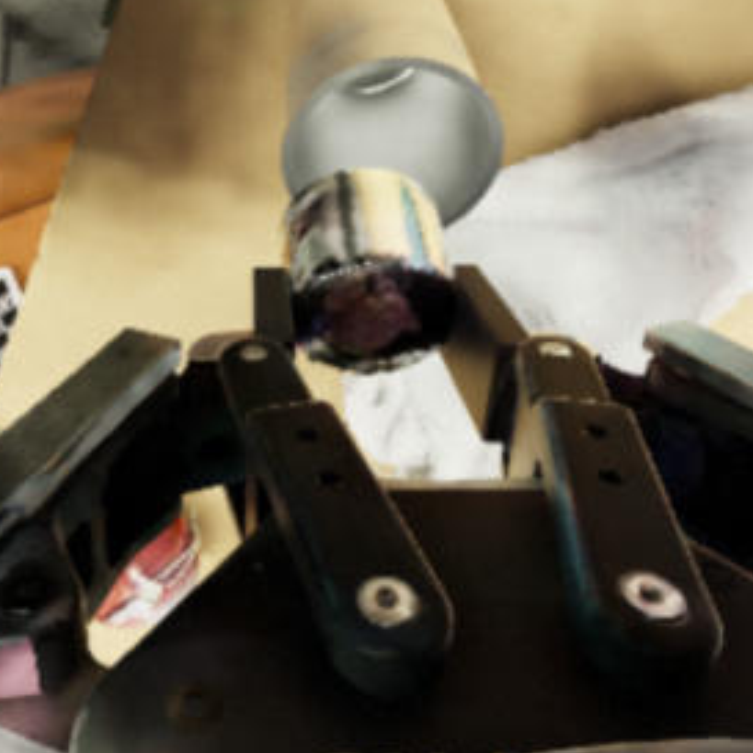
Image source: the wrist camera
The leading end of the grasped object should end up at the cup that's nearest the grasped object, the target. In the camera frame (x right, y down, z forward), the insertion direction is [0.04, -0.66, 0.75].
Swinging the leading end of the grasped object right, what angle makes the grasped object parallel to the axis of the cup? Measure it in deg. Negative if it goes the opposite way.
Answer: 1.2

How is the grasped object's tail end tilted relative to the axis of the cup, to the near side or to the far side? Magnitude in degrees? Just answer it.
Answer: 3.5° to the far side
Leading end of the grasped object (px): (357, 230)
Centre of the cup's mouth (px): (390, 158)
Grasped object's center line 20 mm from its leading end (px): (366, 290)
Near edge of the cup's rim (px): (379, 69)
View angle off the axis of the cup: 33.5°
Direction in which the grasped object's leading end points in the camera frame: [0.01, -0.70, 0.71]
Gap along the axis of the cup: 27.7 mm
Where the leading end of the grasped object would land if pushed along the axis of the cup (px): (350, 165)
